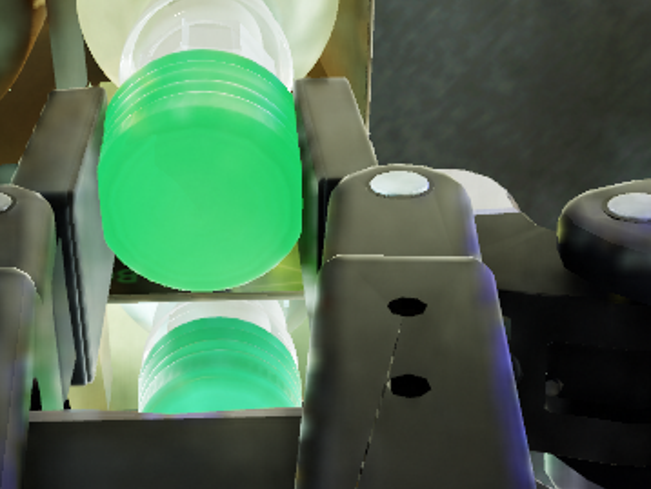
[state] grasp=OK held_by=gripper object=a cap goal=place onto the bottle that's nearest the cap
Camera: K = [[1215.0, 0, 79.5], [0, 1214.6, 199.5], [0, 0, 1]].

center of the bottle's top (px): (204, 116)
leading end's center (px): (202, 134)
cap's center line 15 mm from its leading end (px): (199, 195)
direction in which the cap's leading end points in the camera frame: [0.11, -0.52, 0.85]
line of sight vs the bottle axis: 20 degrees
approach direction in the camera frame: [0.10, -0.40, 0.91]
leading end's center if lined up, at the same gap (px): (204, 136)
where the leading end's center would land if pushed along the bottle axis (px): (202, 114)
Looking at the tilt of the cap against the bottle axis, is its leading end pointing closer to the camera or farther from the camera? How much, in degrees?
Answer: closer, 8 degrees
